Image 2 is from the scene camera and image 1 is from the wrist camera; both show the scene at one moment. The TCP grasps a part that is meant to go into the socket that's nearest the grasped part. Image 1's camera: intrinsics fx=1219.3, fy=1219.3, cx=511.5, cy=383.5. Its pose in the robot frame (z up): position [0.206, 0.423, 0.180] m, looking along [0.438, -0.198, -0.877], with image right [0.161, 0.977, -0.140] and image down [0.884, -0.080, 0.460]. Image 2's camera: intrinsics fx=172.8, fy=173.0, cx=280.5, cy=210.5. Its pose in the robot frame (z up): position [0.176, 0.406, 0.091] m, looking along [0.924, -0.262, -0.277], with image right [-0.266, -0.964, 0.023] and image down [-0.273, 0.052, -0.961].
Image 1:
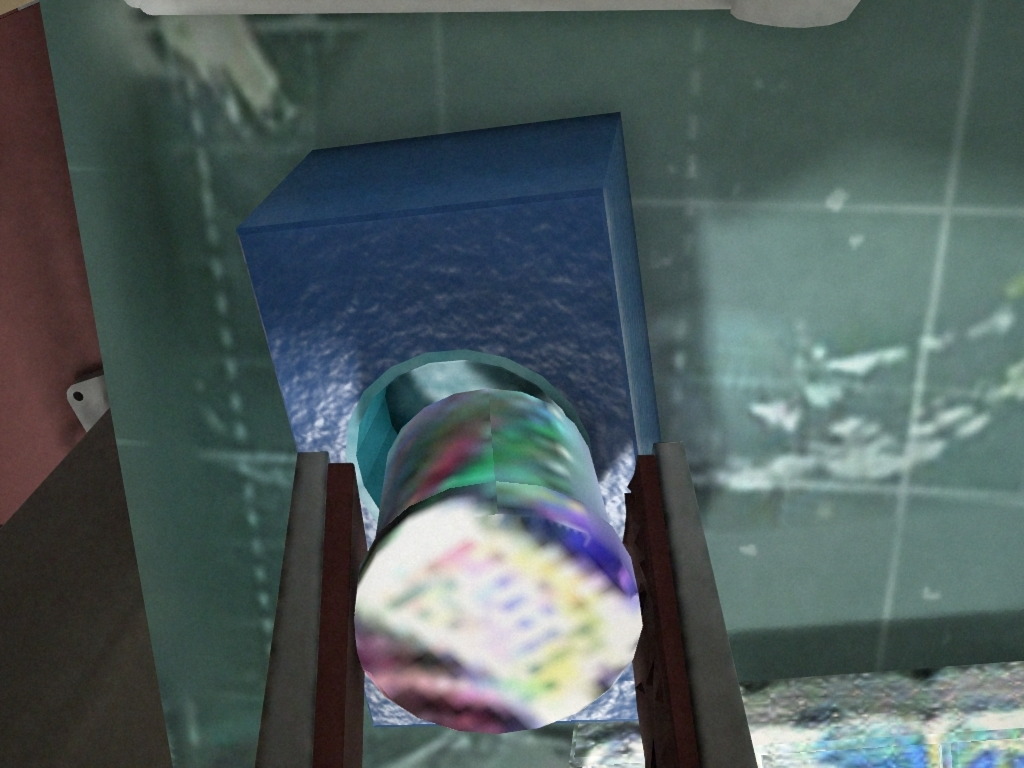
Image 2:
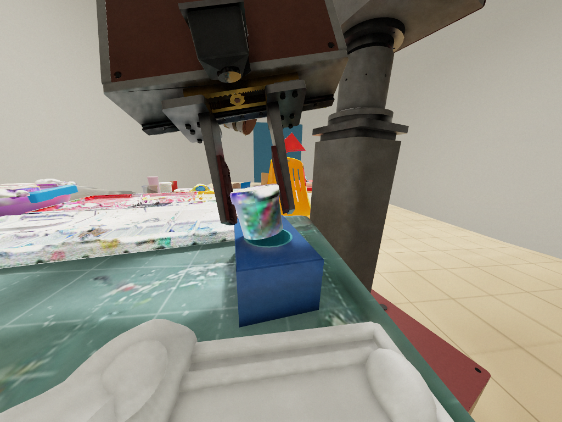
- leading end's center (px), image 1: [488, 477]
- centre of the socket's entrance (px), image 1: [468, 463]
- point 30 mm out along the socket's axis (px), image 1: [424, 596]
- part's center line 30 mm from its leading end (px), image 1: [498, 630]
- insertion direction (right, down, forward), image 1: [0.14, -0.46, 0.88]
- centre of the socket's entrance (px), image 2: [268, 235]
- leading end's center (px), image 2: [263, 231]
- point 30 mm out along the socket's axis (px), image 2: [268, 194]
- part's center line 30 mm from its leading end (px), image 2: [254, 189]
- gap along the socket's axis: 4 mm
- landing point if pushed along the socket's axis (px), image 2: [263, 236]
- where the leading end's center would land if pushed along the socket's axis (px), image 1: [493, 462]
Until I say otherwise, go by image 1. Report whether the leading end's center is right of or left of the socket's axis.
right
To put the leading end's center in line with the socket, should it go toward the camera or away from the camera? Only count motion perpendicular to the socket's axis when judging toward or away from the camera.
away
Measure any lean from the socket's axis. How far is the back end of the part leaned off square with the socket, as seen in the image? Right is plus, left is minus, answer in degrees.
12°
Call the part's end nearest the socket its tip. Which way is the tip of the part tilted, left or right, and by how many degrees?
Left, 12 degrees
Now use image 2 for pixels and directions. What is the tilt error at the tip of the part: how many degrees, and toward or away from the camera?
3° toward the camera
